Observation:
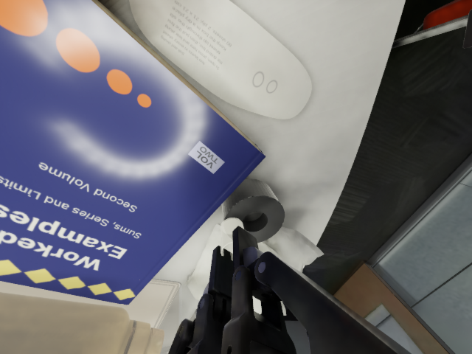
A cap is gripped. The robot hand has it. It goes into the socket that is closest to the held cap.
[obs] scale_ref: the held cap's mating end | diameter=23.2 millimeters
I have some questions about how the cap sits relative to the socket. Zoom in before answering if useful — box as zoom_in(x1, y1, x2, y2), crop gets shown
zoom_in(160, 160, 300, 300)
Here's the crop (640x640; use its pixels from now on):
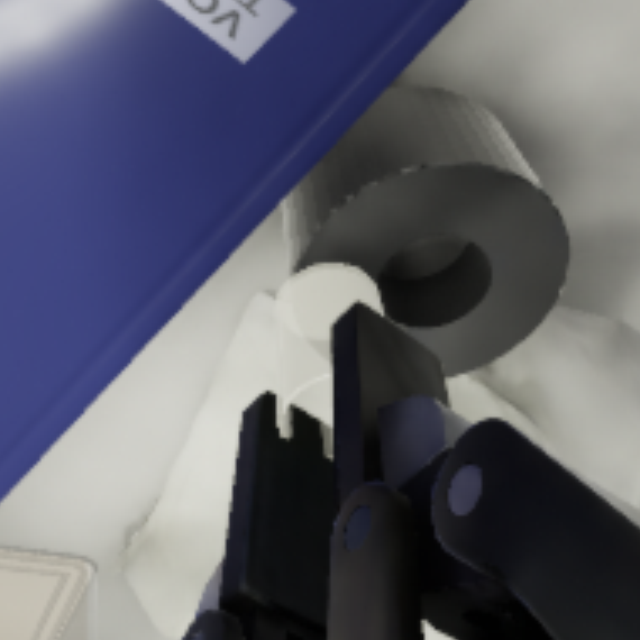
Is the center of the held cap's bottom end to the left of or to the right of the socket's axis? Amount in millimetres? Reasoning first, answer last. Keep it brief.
Leading end at [326, 301], socket at [434, 283]
Gap along the axis ≈ 7.4 mm
Pushed straight in, it lands at [323, 277]
Its miss has a component of 105.9 px to the left
Scale that way ≈ 4.34 px/mm
Offset = 105.9 / 4.34 = 24.4 mm
=> 24.4 mm left
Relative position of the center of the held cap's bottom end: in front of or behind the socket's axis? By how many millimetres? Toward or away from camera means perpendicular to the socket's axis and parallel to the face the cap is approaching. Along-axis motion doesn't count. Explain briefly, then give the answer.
Leading end at [326, 301], socket at [434, 283]
Gap along the axis ≈ 7.4 mm
Pushed straight in, it lands at [323, 277]
Its miss has a component of 34.9 px toward the viewer
Scale that way ≈ 3.28 px/mm
Offset = 34.9 / 3.28 = 10.6 mm
=> 10.6 mm in front
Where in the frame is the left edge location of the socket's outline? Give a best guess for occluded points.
[376, 299]
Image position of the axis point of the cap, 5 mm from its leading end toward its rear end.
[329, 318]
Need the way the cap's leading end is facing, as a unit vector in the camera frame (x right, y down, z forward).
[-0.12, -0.45, 0.89]
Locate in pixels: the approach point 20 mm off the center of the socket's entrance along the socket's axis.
[458, 350]
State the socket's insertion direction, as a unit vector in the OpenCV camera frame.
[-0.14, -0.44, 0.89]
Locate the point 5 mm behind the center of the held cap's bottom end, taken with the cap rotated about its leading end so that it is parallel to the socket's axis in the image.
[329, 318]
